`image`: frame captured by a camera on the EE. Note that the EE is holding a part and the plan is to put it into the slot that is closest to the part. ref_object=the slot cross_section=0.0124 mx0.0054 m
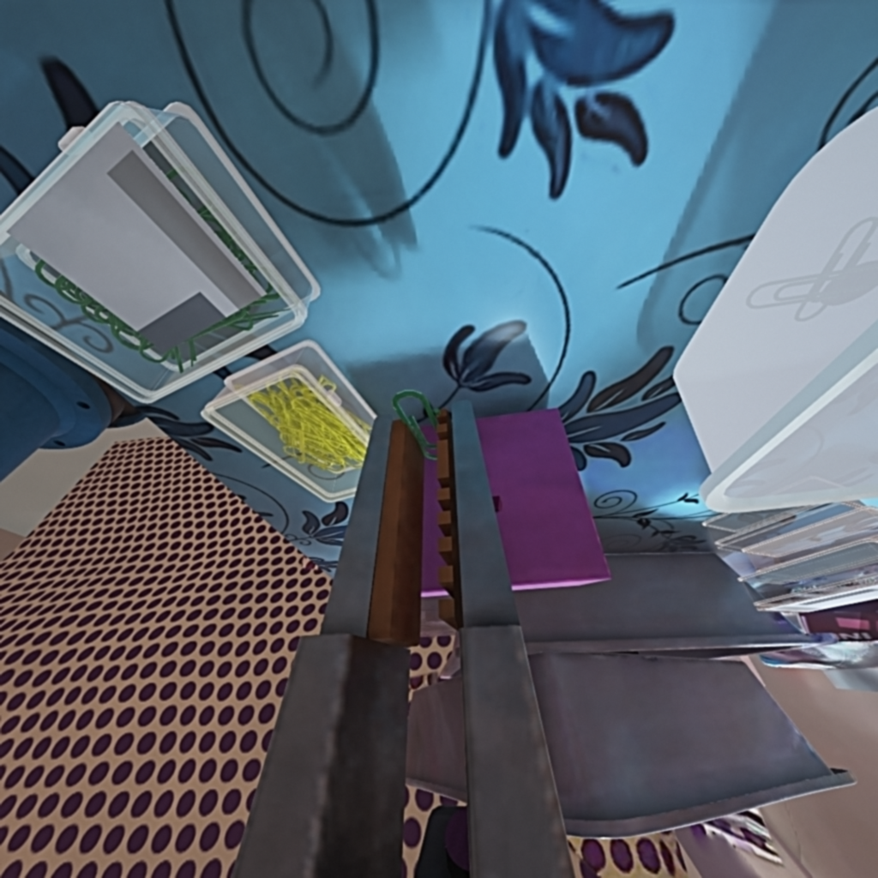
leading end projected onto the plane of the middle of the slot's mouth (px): [455, 496]
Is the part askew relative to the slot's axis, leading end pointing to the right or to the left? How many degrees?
right, 3°
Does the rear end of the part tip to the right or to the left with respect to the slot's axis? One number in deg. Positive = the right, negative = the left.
-3
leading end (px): [442, 458]
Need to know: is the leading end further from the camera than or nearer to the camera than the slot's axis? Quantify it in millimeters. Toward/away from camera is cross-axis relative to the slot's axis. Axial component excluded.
further, 5.1 mm
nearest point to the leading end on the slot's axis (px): [480, 468]
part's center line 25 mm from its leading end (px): [415, 404]
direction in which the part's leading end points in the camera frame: [0.21, 0.46, 0.86]
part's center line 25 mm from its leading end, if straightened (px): [422, 401]
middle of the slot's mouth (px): [484, 504]
